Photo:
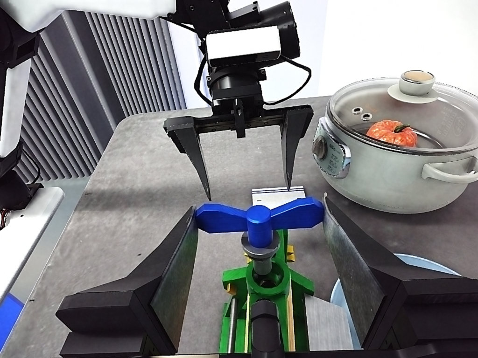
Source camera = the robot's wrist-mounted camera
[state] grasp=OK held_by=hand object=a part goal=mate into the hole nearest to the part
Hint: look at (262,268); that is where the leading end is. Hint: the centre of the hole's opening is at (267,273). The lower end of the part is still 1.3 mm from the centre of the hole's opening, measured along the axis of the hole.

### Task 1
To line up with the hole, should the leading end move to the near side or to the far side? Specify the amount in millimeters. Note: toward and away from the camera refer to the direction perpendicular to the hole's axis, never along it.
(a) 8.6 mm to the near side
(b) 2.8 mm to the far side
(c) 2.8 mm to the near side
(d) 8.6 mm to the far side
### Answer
c

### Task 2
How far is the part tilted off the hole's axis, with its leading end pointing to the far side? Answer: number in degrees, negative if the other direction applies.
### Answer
-5

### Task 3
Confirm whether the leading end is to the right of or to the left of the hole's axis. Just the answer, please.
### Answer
left

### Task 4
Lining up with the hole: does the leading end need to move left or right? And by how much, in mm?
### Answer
right, 3.2 mm

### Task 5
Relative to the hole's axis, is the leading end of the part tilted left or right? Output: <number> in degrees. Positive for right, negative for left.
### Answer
1

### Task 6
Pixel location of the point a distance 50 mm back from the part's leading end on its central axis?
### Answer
(258,215)

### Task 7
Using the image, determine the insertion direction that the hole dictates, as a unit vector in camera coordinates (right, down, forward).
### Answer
[0.08, 0.74, 0.66]

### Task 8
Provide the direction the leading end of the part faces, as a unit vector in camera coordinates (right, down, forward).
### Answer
[0.10, 0.80, 0.59]

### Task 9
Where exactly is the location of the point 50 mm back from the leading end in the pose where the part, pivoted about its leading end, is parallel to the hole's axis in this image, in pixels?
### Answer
(260,221)

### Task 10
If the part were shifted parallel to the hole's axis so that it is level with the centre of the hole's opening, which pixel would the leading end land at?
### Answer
(262,269)
